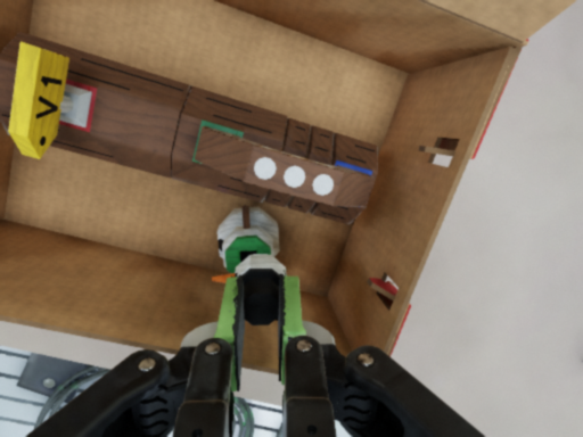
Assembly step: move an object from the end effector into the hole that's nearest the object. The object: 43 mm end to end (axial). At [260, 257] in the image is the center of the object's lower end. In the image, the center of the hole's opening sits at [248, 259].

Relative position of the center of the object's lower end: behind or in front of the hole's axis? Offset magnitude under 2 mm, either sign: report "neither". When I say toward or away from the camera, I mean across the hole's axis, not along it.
in front
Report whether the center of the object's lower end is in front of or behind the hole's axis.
in front
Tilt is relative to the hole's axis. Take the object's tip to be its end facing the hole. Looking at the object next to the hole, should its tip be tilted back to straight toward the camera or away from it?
Its tip should be tilted back away from the camera.
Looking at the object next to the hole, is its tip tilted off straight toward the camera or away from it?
Its tip is tilted off toward the camera.
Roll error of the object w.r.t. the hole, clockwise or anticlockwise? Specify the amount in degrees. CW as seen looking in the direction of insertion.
5 deg clockwise
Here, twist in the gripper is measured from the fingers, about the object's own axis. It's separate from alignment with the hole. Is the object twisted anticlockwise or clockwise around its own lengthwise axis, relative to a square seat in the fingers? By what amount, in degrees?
1 deg clockwise
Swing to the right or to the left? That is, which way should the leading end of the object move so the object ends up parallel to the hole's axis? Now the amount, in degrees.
1 deg left
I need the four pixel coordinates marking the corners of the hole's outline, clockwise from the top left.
[238, 251], [257, 250], [258, 267], [239, 269]
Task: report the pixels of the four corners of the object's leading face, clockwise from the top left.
[253, 252], [266, 252], [266, 263], [253, 263]
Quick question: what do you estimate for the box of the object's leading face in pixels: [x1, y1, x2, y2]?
[253, 252, 266, 263]
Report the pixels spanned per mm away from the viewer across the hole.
1.7
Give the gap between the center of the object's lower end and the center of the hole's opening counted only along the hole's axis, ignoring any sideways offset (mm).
6.5
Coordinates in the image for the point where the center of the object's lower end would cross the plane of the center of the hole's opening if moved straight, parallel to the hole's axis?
[259, 253]
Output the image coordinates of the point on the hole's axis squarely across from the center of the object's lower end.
[248, 264]
